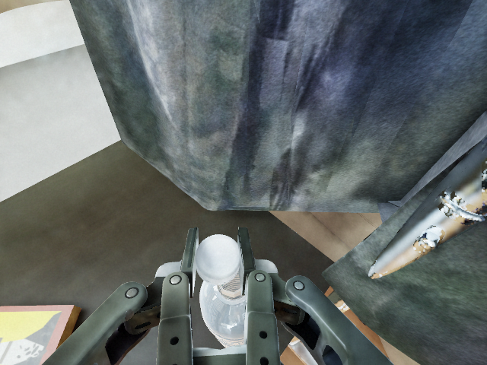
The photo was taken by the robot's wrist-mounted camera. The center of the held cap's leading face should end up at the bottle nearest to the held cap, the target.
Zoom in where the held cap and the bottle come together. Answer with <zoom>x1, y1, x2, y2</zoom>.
<zoom>170, 210, 270, 310</zoom>
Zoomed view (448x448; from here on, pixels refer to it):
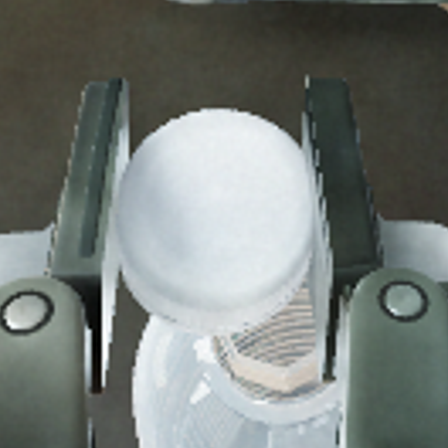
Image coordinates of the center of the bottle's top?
x=278, y=302
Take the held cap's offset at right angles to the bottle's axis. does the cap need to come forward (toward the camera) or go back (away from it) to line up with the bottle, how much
forward, 2.8 mm
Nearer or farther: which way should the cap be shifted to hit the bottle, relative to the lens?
Nearer
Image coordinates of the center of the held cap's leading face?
x=216, y=232
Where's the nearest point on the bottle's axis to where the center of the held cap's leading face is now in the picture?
x=267, y=238
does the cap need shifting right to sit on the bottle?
yes
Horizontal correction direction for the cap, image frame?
right
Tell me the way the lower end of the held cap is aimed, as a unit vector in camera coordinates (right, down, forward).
[-0.11, 0.63, 0.77]
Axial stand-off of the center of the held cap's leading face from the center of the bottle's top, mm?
29.3 mm
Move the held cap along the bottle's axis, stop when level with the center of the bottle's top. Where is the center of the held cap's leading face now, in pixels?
x=234, y=298
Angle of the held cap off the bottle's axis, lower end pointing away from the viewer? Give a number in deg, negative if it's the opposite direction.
2
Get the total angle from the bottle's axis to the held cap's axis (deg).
8 degrees
